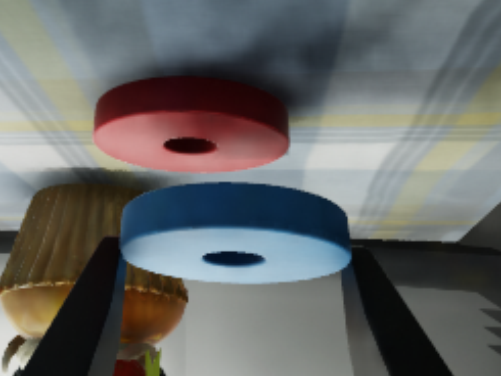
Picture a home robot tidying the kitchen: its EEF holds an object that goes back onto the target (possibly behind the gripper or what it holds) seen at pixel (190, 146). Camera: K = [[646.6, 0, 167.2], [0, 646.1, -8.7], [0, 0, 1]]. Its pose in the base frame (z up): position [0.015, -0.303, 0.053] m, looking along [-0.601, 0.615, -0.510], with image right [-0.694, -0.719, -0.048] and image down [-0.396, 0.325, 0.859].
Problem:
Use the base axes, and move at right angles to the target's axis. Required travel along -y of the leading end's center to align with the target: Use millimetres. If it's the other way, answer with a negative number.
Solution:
-12.5
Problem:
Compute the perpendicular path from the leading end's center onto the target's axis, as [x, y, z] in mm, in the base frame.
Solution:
[-0.3, 12.5, 0.0]
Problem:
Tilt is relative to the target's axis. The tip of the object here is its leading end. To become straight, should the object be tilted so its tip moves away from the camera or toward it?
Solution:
It should be tilted so its tip moves toward the camera.
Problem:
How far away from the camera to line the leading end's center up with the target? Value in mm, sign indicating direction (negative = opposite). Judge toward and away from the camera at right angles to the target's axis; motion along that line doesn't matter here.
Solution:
+8.4
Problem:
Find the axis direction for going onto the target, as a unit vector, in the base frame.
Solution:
[0.00, 0.00, -1.00]
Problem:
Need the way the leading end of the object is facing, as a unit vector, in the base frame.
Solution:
[-0.05, 0.05, -1.00]
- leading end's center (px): (233, 217)
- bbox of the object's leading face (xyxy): [122, 181, 347, 246]
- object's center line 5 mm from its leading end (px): (233, 244)
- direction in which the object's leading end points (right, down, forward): [0.05, -0.82, 0.57]
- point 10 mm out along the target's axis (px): (188, 192)
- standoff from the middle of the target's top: 16.7 mm
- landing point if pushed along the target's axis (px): (232, 136)
